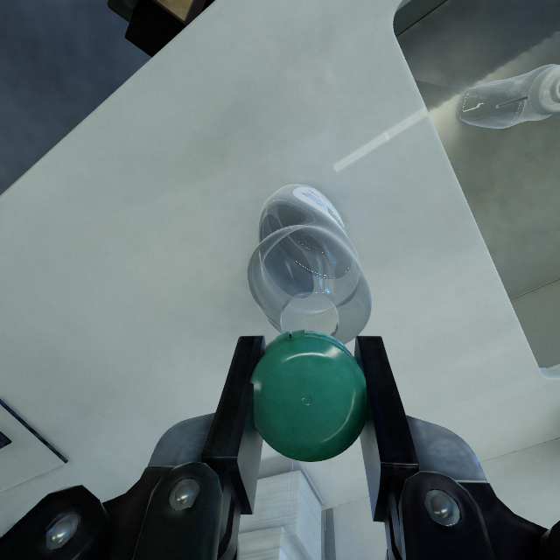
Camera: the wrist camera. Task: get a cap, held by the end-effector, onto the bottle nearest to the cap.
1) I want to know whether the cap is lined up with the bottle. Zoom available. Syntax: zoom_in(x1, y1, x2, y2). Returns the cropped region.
zoom_in(150, 220, 470, 540)
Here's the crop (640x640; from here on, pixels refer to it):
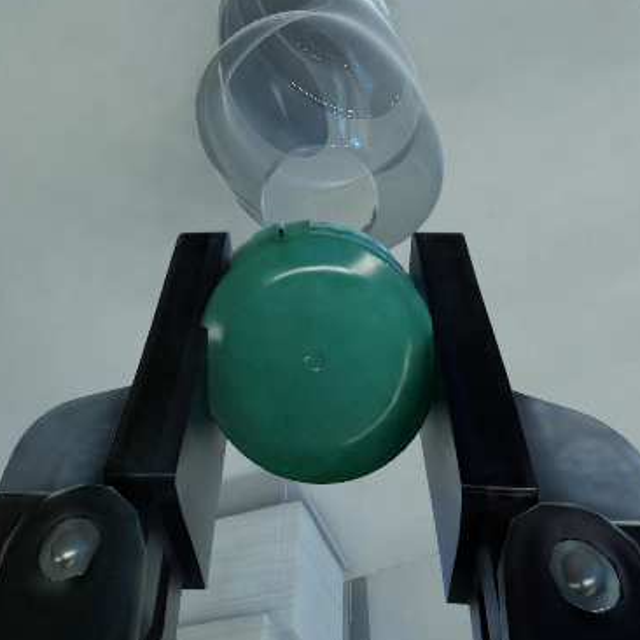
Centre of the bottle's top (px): (319, 195)
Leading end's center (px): (318, 322)
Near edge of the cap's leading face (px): (320, 221)
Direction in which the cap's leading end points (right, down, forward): [0.11, 0.11, 0.99]
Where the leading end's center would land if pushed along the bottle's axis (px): (320, 196)
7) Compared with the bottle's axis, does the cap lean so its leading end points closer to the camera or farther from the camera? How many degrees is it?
Farther, 28°
